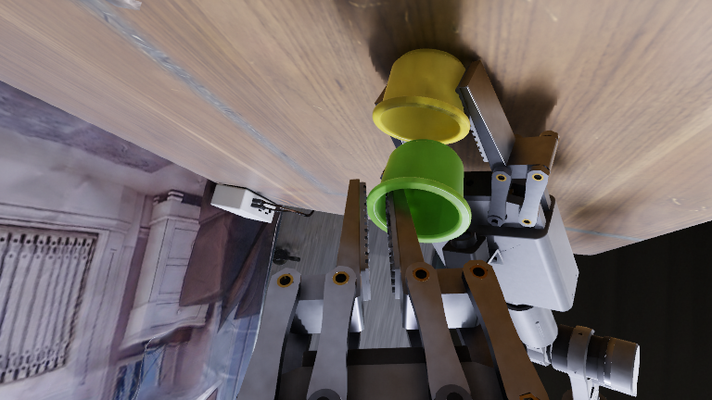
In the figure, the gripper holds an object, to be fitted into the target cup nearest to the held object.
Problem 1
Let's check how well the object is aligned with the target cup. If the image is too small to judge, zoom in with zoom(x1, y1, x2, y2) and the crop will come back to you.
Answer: zoom(340, 50, 570, 280)
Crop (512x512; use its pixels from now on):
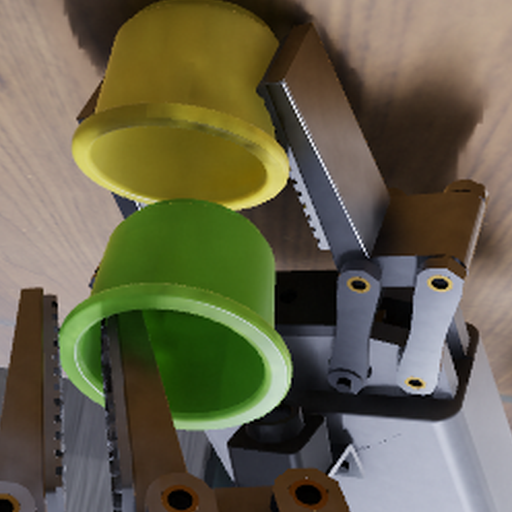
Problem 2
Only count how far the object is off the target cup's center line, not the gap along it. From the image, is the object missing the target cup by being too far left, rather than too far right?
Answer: No
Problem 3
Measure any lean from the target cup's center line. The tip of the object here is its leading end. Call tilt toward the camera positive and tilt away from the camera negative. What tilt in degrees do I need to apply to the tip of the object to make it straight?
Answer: +23.7°
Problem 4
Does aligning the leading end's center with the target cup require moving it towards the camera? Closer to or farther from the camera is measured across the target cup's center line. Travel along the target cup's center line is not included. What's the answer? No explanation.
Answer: no
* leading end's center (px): (190, 253)
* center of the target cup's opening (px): (175, 170)
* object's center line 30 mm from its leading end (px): (172, 353)
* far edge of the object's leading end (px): (180, 300)
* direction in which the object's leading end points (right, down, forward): [0.24, -0.79, 0.57]
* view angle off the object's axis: 47.8°
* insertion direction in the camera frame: [0.20, -0.96, 0.19]
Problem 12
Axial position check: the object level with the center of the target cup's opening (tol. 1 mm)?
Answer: no
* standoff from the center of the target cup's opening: 23 mm
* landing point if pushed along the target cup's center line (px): (206, 162)
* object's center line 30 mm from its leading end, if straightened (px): (168, 374)
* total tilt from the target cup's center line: 23.7°
